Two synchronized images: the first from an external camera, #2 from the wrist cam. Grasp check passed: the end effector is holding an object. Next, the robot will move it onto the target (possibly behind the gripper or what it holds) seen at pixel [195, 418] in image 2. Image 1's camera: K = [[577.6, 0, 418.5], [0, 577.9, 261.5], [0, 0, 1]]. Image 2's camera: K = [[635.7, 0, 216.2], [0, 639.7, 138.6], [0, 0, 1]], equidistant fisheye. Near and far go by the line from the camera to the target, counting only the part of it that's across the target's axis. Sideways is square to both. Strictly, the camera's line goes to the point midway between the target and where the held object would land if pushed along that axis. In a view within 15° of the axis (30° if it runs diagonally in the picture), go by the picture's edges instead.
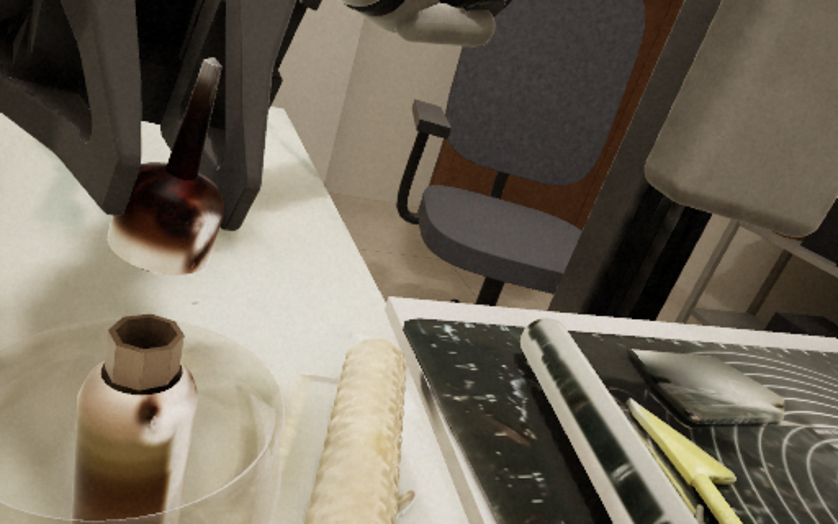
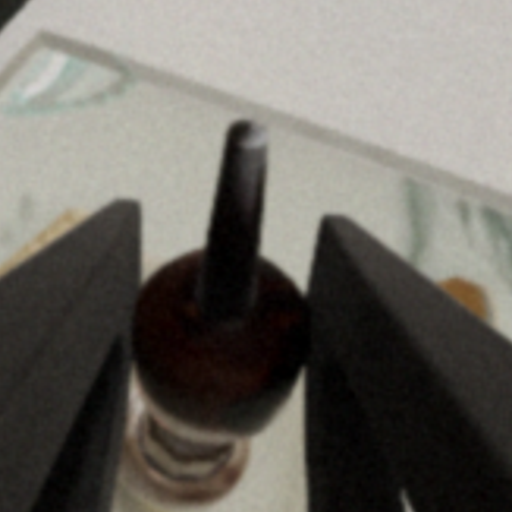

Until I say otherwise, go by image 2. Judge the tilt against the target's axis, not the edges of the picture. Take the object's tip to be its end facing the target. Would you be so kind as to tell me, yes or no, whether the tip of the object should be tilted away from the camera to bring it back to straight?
Yes
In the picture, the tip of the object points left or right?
right
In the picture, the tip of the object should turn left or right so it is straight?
left
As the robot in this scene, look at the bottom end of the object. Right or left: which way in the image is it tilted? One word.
right
